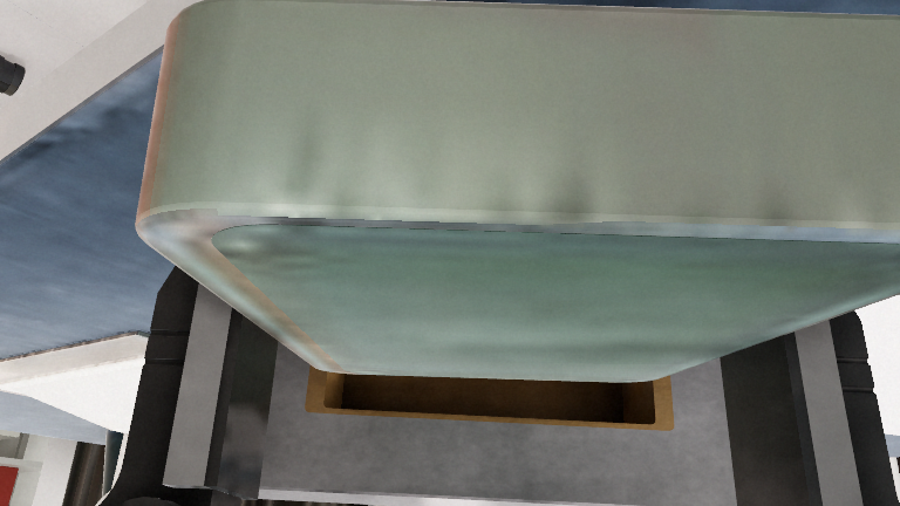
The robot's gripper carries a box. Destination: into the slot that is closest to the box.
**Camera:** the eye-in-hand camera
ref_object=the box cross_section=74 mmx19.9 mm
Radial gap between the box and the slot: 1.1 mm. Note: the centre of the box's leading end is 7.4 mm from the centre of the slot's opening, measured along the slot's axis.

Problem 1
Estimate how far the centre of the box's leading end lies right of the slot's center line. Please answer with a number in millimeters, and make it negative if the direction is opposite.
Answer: -3.2
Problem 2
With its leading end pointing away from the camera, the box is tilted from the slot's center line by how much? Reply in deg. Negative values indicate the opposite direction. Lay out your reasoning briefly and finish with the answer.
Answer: Leading end at x=484, y=334
50 mm back along its center line: x=505, y=283
If it were straight, that would be at x=504, y=246
The difference has a component of 34.9 px closer to the camera
At about 5.67 px/mm, that's 34.9 / 5.67 = 6.2 mm
Its back end leans asin(6.2 / 50) = 7° that way, so its leading end points farther from the camera
So: 7
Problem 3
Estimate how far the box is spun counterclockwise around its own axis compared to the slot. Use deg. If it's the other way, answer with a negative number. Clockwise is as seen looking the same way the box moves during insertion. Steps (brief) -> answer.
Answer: Across its leading end, its midline runs from x=342, y=330 to x=627, y=339
Matched to the slot, that would run from x=342, y=327 to x=627, y=342
So it's rolled about 1° counterclockwise
So: 1
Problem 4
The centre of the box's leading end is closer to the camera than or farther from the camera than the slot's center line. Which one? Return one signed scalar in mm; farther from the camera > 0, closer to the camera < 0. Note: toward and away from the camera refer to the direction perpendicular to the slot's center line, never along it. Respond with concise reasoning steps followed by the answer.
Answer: Leading end at x=484, y=334, slot at x=490, y=368
Gap along the axis ≈ 7.4 mm
Pushed straight in, it lands at x=482, y=344
Its miss has a component of 22.0 px farther from the camera
Scale that way ≈ 4.1 px/mm
Offset = 22.0 / 4.1 = 5.4 mm
So: 5.4
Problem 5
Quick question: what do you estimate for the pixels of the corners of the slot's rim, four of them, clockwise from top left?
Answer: x=334, y=315, x=649, y=331, x=656, y=424, x=323, y=407
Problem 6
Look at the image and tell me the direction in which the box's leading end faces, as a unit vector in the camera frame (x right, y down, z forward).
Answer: [-0.02, 0.28, 0.96]
